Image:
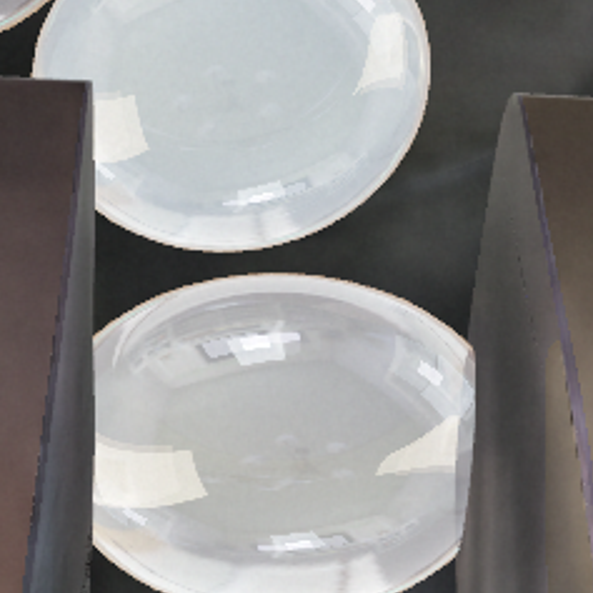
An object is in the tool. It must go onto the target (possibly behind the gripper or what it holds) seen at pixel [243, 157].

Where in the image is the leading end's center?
(279, 381)
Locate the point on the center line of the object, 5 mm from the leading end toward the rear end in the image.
(277, 479)
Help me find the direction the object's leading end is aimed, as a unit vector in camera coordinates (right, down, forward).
[0.03, -0.81, 0.58]
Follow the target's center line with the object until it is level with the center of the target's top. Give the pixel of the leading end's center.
(244, 159)
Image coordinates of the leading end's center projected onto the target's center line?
(278, 379)
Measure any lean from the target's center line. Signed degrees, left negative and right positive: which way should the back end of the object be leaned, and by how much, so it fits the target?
+8°
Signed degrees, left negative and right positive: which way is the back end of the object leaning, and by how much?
-8°
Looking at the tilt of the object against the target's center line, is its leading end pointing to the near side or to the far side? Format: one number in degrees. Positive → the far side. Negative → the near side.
-7
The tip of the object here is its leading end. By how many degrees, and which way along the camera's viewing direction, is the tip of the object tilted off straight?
7° toward the camera
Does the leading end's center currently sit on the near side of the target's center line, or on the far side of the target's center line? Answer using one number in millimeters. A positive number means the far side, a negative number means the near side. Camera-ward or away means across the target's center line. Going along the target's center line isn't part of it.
0.1
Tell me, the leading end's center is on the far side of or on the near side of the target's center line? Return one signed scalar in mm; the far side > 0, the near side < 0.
0.1
